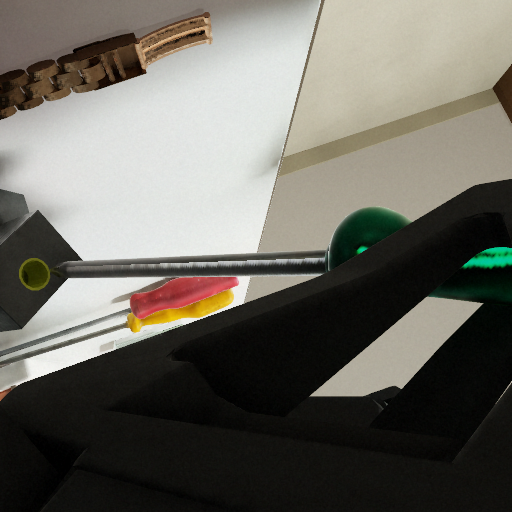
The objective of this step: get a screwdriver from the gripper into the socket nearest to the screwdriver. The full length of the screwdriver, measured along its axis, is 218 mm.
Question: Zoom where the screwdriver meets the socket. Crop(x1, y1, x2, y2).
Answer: crop(0, 220, 100, 320)
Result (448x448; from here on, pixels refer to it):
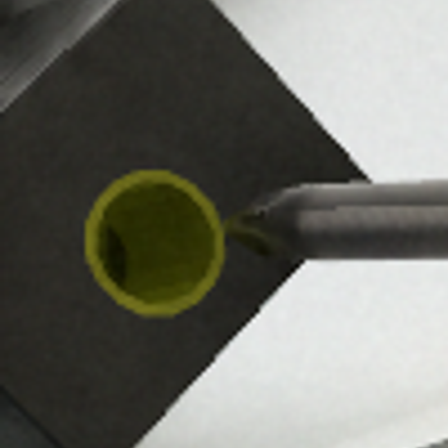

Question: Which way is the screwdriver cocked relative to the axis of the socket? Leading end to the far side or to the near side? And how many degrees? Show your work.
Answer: If it were straight, the screwdriver would be seen about 29° from end-on
It's seen about 27° from end-on
Its back end leans 29 - 27 = 2° to the near side, so its leading end points to the far side
Answer: 2° to the far side

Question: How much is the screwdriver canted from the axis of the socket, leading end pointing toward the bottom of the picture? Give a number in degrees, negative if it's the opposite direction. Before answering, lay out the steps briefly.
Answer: Leading end at (223, 226)
20 mm back along its center line: (361, 222)
If it were straight, that would be at (365, 190)
The difference has a component of 29.5 px toward the bottom of the picture
At about 14.28 px/mm, that's 29.5 / 14.28 = 2.1 mm
Its back end leans asin(2.1 / 20) = 6° that way, so its leading end points toward the top of the picture
Answer: -6

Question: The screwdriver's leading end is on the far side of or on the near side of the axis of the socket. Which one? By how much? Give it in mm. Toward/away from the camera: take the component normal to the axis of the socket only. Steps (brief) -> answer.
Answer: Leading end at (223, 226), socket at (156, 242)
Gap along the axis ≈ 10.6 mm
Pushed straight in, it lands at (155, 243)
Its miss has a component of 0.5 px to the near side
Scale that way ≈ 12.09 px/mm
Offset = 0.5 / 12.09 = 0.0 mm
Answer: 0.0 mm

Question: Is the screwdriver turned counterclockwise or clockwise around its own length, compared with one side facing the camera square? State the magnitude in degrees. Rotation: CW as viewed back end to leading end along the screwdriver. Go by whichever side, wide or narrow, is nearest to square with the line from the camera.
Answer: 35° counterclockwise
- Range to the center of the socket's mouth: 22.2 cm
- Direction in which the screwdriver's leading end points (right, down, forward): [-0.72, 0.03, 0.69]
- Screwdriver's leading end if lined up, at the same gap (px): (223, 225)
